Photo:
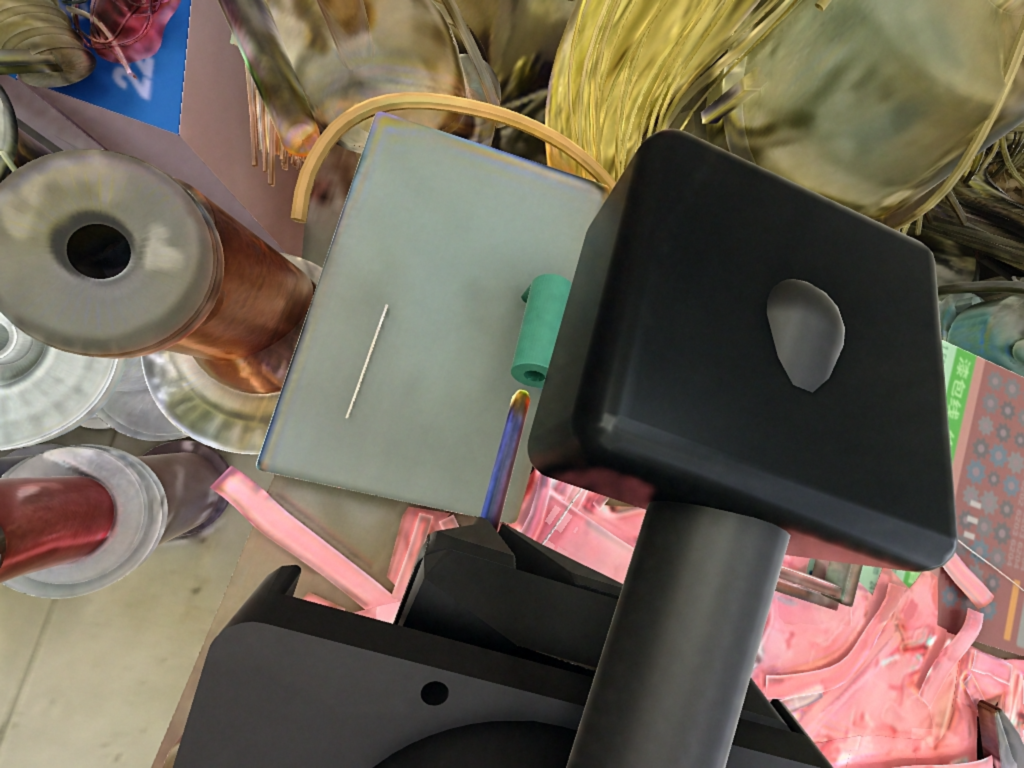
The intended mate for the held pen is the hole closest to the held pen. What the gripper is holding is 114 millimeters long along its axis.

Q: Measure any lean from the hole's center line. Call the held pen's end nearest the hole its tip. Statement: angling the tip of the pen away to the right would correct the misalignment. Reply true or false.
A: false
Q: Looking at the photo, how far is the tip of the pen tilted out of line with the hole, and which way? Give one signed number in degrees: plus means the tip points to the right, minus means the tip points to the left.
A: 2.2°
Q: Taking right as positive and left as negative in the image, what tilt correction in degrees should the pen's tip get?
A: -2.2°
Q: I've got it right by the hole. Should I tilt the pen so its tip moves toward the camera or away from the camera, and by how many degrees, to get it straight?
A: Tip away from the camera, 4.4°
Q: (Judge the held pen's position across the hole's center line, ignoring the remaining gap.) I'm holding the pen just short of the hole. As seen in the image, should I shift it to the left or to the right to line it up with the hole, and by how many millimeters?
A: To the right, 4 mm
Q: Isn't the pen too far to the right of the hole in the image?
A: No
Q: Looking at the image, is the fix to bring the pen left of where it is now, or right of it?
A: The fix is to bring it right.
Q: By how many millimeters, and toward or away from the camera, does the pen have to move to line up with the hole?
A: 4 mm toward the camera.
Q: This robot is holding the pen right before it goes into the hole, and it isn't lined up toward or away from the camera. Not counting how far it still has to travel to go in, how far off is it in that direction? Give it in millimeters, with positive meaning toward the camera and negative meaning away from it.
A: -4 mm
